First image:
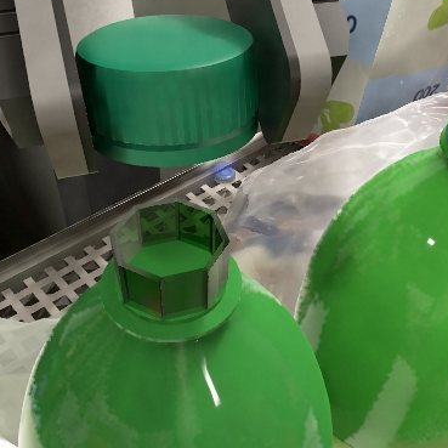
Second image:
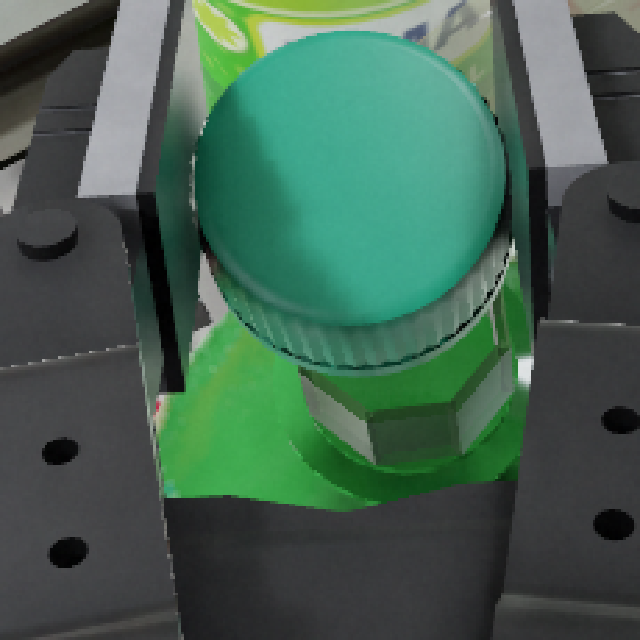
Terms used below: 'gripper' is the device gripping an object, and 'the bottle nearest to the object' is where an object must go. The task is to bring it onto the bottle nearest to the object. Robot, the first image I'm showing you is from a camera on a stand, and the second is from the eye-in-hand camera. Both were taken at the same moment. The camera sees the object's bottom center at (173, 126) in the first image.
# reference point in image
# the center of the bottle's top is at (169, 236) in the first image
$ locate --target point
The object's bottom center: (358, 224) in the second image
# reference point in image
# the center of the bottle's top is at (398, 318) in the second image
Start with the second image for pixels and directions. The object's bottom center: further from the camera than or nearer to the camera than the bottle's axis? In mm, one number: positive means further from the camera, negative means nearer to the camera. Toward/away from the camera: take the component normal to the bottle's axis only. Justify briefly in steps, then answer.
The second image: bottom at (358, 224), bottle at (398, 318)
The first image: bottom at (173, 126), bottle at (169, 236)
Let g be the gap along the axis, d the offset away from the second image's camera, and s the offset to the right in the second image
s ≈ -2.5 mm
In the second image it looks 9.9 mm out along the axis: 0.43 g + 0.9 d + 0.01 s = 9.9
In the first image it looks 20.5 mm out along the axis: 0.71 g - 0.68 d - 0.19 s = 20.5
Solving: g = 26.6 mm, d = -1.7 mm
Final answer: -1.7

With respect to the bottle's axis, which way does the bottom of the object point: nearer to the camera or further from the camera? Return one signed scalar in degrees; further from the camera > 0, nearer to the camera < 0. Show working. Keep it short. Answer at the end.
Bottom at (358, 224)
10 mm back along its center line: (351, 192)
If it were straight, that would be at (348, 176)
The difference has a component of 15.4 px nearer to the camera
At about 8.93 px/mm, that's 15.4 / 8.93 = 1.7 mm
Its top leans asin(1.7 / 10) = 10° that way, so its bottom points further from the camera
Final answer: 10

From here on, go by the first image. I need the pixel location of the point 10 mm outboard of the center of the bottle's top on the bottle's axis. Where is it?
(167, 202)

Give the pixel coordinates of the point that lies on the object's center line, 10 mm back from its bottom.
(168, 73)

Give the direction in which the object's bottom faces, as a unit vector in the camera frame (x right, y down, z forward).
[0.02, 0.80, 0.60]

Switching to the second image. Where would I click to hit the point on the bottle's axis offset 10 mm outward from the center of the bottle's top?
(391, 278)

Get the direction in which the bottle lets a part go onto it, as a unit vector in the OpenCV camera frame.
[0.14, 0.58, 0.80]

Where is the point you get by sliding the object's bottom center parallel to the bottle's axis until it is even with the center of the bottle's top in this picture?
(379, 336)

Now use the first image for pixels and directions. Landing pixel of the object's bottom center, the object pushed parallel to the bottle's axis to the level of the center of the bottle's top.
(178, 228)
